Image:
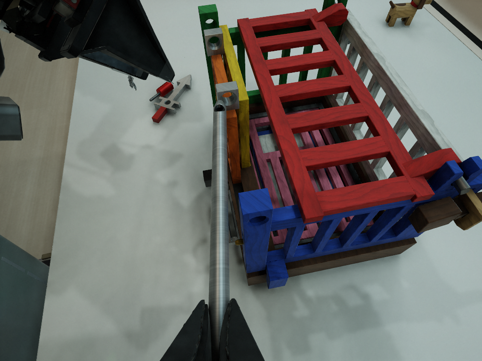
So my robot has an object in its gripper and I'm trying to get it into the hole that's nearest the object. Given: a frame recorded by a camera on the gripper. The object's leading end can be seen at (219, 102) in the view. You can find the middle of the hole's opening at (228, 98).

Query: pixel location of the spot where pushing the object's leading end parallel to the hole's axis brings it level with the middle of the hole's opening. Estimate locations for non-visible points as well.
(218, 94)
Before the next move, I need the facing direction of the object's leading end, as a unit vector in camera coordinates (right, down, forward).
[-0.04, -0.80, 0.60]
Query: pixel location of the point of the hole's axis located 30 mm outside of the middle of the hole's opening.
(236, 132)
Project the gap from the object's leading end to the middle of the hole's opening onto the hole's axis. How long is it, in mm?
7.4 mm
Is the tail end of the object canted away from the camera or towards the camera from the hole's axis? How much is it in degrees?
5.4° towards
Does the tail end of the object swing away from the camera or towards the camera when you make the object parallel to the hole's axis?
away
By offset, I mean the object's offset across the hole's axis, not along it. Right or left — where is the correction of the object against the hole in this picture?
Right
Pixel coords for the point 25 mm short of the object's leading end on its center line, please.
(219, 130)
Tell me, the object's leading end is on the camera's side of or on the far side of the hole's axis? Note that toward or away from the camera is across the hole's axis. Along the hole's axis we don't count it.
camera's side
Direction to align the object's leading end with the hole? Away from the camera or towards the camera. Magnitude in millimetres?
5.1 mm away
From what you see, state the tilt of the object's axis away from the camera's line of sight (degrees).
37.6
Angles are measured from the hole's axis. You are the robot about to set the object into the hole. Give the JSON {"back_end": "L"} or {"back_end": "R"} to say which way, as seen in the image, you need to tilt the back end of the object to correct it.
{"back_end": "R"}
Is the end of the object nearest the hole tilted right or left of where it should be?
right
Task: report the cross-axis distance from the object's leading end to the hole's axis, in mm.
7.8
